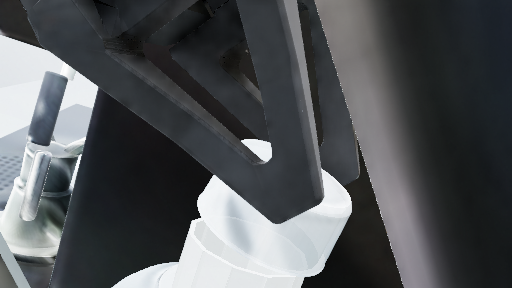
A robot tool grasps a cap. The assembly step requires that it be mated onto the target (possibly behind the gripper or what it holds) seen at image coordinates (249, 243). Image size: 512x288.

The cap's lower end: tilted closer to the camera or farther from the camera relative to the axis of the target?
farther
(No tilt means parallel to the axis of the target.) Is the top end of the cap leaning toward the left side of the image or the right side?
Right side
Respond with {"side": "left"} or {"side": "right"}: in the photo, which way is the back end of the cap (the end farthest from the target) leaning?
{"side": "right"}
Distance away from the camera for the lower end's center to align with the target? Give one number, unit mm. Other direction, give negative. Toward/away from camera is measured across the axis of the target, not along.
-5.0
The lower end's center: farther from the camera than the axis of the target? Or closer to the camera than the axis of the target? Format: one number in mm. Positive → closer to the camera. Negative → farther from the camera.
-5.0
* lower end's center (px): [262, 229]
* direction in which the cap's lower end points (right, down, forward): [-0.45, 0.85, 0.27]
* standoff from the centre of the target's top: 3.7 mm
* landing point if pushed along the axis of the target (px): [258, 240]
